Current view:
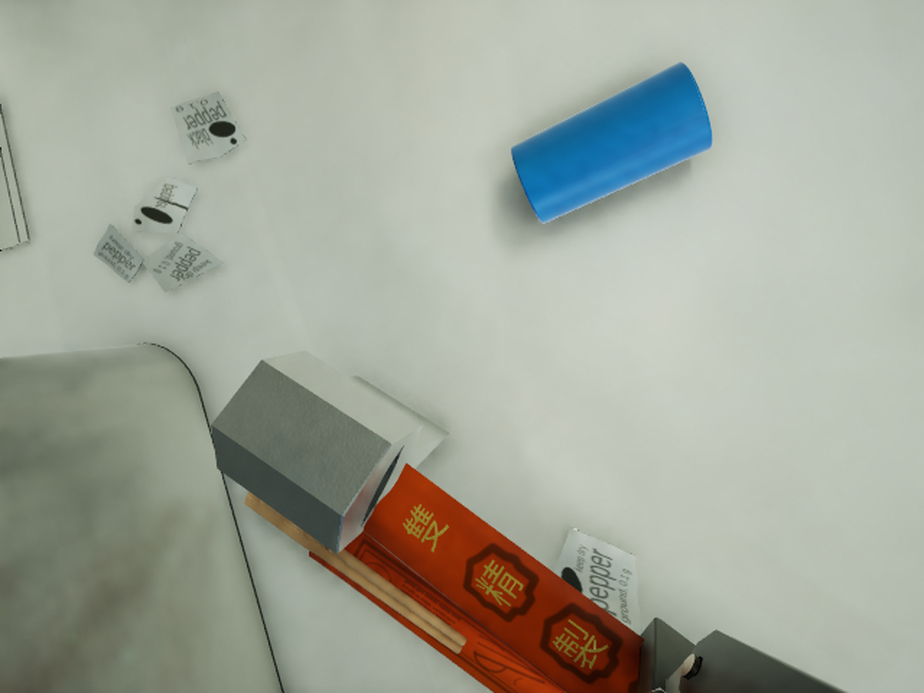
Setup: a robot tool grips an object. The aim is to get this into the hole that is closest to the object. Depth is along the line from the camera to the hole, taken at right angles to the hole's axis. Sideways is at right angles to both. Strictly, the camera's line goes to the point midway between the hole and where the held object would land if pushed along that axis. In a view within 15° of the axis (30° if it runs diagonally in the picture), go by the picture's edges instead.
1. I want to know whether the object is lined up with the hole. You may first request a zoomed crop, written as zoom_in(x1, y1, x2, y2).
zoom_in(320, 233, 780, 693)
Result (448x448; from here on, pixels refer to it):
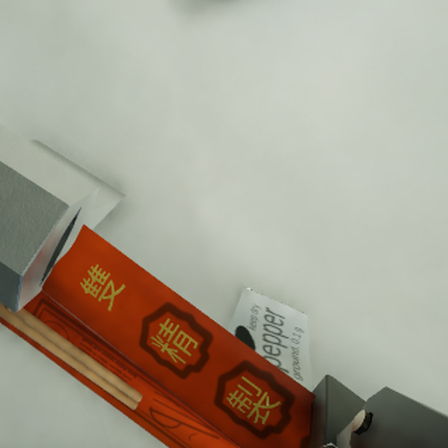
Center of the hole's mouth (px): [59, 247]

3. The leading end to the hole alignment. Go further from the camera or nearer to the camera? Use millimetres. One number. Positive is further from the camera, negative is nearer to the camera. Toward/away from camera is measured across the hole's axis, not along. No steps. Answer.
5.2
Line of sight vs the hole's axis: 78°
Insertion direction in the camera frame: [-0.84, -0.49, 0.22]
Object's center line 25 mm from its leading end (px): [124, 306]
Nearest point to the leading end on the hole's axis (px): [67, 252]

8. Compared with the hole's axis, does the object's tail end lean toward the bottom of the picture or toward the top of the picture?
Down

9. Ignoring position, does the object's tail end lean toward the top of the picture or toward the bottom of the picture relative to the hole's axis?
Down
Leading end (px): [60, 256]
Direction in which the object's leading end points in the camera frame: [-0.81, -0.54, 0.23]
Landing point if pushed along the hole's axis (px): [52, 251]
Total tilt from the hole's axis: 4°
